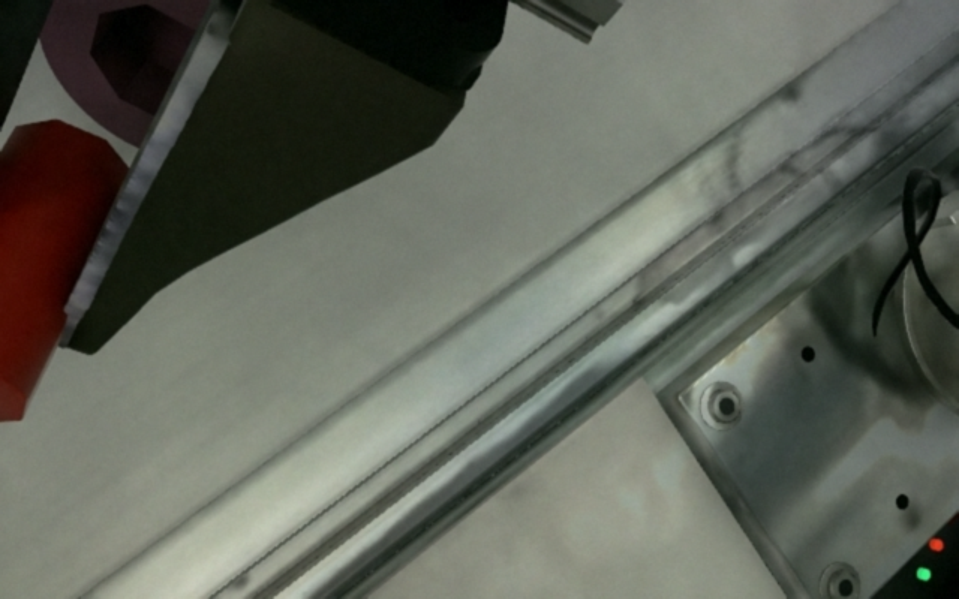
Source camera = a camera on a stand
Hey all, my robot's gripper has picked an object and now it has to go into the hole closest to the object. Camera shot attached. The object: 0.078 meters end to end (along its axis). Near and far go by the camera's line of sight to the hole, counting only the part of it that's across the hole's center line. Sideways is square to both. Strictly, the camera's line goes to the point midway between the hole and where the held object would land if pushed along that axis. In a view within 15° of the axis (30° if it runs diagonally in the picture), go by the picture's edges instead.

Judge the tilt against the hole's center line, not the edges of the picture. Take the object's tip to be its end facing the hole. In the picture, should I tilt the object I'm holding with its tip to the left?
No

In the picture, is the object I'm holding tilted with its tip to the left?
Yes

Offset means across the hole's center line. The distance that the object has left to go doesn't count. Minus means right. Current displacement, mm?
2 mm

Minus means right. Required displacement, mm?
-2 mm

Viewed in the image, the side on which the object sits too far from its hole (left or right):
Left

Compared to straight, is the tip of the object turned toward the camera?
Yes

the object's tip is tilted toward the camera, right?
yes

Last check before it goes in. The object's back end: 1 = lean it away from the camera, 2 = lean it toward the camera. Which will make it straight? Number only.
2
